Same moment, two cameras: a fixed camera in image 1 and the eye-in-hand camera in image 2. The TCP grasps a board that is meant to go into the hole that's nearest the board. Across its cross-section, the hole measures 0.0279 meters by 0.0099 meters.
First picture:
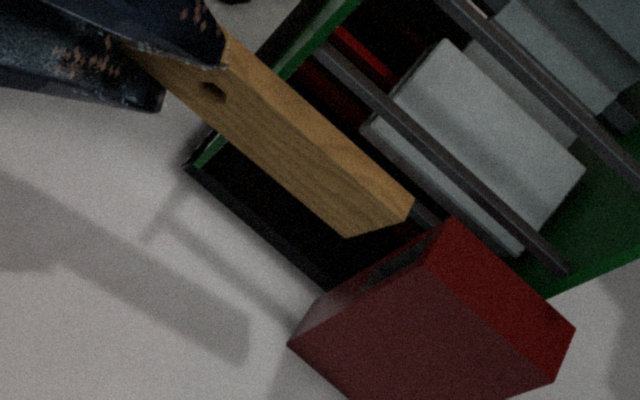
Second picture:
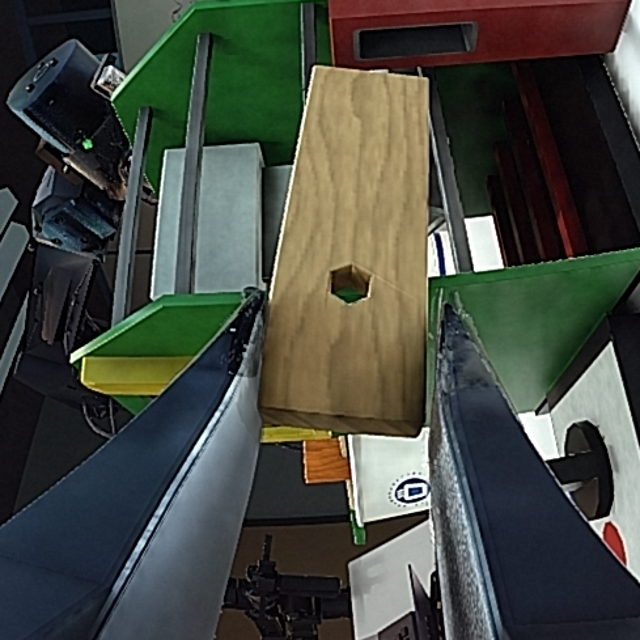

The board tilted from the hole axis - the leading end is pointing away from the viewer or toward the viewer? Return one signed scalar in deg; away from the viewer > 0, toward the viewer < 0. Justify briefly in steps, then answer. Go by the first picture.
If it were straight, the board would be seen about 79° from end-on
It's seen about 66° from end-on
Its back end leans 79 - 66 = 13° toward the viewer, so its leading end points away from the viewer
=> 13
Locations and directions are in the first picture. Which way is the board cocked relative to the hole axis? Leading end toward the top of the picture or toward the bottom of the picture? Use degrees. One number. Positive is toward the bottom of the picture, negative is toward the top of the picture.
-1
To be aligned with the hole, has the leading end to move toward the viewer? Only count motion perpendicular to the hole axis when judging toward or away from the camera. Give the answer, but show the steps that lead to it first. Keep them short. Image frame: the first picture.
The first picture: leading end at [380, 219], hole at [394, 265]
The second picture: leading end at [370, 83], hole at [416, 41]
Let g be the gap along the axis, d the offset away from the first picture's camera, and s the offset downward in the first picture
s ≈ -6.6 mm
In the first picture it looks 10.7 mm out along the axis: 0.97 g + 0.24 d = 10.7
In the second picture it looks -12.1 mm across the axis (right is positive): 0.67 d + 0.74 s = -12.1
Solving: g = 13.7 mm, d = -10.8 mm
=> No
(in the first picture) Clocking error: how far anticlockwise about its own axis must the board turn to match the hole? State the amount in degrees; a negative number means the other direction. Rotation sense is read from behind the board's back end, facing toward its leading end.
6
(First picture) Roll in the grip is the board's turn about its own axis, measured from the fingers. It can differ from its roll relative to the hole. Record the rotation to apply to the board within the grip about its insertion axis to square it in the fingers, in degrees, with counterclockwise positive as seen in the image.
+5°
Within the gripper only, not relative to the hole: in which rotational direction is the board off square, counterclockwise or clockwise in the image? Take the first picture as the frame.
Clockwise
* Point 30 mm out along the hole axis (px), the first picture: [314, 193]
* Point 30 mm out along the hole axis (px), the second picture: [434, 139]
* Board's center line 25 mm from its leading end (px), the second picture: [361, 163]
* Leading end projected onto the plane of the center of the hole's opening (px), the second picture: [365, 40]
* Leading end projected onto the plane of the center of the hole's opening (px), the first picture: [417, 253]
